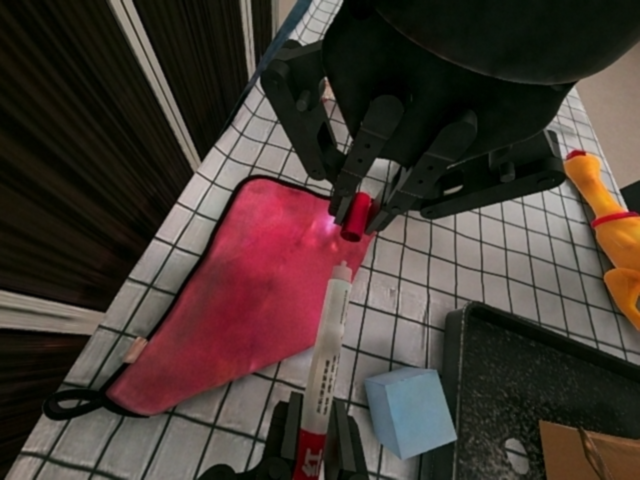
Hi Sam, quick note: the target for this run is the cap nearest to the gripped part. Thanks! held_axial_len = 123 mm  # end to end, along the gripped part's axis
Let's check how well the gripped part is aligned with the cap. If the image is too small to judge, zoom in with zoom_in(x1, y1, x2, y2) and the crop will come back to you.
zoom_in(290, 210, 440, 360)
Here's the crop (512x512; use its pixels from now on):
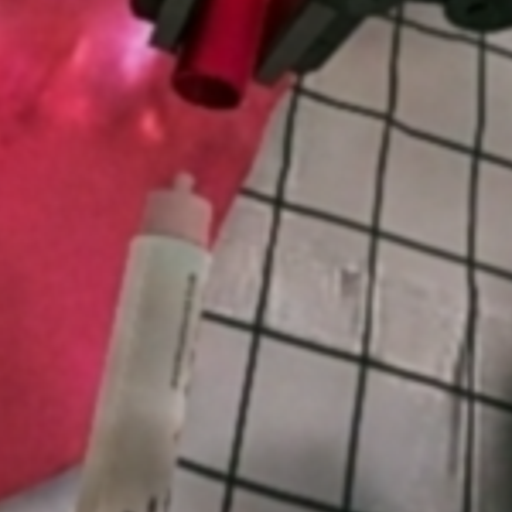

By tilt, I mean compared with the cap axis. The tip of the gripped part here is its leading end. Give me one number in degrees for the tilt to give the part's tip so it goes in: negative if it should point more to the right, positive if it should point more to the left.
-4.5°

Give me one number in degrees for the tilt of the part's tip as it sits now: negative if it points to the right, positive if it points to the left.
+4.5°

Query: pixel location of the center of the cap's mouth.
(207, 92)

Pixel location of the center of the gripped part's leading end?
(185, 173)

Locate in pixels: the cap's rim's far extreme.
(202, 107)

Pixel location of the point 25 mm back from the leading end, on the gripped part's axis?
(161, 298)

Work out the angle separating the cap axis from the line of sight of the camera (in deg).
61.5 degrees

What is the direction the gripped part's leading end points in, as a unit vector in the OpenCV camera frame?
[0.22, -0.89, 0.41]

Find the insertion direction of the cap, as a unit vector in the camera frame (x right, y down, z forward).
[0.29, -0.85, 0.43]

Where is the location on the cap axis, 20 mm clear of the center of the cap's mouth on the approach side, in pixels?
(183, 178)

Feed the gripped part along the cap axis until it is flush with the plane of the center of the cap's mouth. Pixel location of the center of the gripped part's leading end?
(208, 91)
